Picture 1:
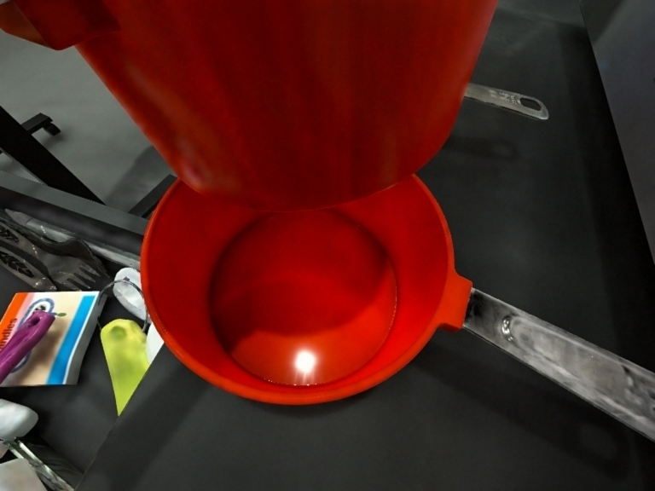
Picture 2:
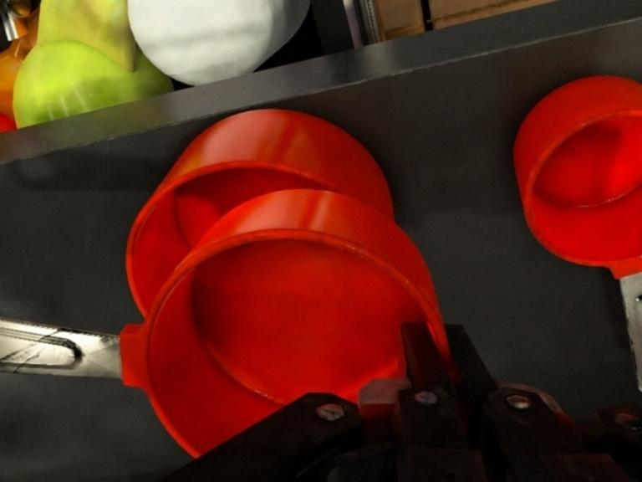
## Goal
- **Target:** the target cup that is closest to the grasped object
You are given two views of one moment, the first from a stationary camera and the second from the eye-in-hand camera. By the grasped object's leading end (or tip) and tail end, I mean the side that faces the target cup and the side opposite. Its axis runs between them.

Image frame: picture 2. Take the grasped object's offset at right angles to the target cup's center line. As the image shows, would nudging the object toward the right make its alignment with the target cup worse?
Yes
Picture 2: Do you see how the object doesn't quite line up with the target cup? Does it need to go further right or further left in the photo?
It needs to go further left.
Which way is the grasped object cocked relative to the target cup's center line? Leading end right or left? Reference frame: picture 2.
right
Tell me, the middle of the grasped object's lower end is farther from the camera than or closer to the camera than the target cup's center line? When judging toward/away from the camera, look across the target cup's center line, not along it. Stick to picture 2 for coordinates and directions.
closer
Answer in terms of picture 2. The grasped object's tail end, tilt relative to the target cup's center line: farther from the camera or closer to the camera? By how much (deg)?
closer, 10°
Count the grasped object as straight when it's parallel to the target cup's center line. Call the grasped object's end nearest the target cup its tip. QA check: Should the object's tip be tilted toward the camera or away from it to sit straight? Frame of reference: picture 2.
The tip should be tilted 10° toward the camera.
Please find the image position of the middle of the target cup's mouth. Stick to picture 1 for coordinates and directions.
[303, 229]
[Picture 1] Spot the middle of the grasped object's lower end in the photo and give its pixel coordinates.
[307, 111]
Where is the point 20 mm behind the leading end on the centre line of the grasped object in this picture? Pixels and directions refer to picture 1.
[290, 12]
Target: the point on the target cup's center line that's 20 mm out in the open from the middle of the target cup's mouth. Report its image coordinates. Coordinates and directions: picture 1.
[302, 182]
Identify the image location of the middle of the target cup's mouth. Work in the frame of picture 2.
[261, 285]
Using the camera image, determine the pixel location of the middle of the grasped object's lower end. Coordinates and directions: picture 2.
[308, 306]
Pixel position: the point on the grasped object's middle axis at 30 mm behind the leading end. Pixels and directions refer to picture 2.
[295, 365]
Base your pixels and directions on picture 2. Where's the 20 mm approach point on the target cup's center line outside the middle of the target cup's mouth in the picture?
[250, 326]
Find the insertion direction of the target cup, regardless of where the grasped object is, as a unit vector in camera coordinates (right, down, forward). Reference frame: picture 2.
[0.09, -0.55, 0.83]
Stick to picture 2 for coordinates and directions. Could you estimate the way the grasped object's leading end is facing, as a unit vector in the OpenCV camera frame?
[0.09, -0.38, 0.92]
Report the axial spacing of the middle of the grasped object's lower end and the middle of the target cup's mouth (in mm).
23.1 mm
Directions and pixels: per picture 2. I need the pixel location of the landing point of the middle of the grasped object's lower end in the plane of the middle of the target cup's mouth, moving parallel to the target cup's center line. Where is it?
[316, 259]
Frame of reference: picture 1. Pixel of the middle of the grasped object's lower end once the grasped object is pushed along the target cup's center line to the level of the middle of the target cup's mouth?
[307, 175]
